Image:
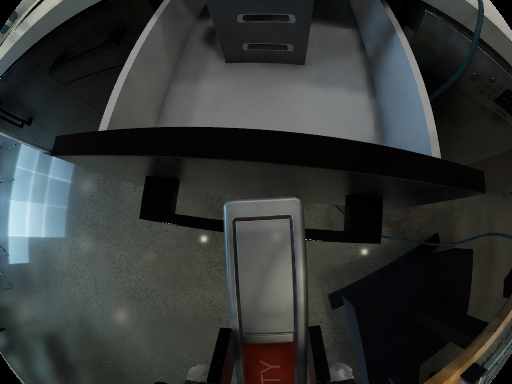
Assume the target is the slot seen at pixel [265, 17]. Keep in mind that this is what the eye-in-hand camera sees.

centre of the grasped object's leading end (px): (262, 196)
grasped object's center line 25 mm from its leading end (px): (264, 240)
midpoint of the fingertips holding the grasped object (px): (269, 333)
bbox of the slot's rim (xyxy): [242, 14, 289, 22]
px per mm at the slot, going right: 1.0
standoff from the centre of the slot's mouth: 0.1883 m
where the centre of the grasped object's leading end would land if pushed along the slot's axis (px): (277, 6)

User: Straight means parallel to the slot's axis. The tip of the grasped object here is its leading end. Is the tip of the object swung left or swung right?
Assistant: It's swung left.

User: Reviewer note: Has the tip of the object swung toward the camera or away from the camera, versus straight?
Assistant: The tip has swung 3° away from the camera.

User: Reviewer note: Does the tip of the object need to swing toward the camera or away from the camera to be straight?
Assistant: The tip needs to swing 3° toward the camera.

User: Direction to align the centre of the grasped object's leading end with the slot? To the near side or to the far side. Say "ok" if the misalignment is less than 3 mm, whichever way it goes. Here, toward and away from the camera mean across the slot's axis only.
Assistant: far side

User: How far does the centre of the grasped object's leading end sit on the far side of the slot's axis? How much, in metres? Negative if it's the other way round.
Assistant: -0.0166
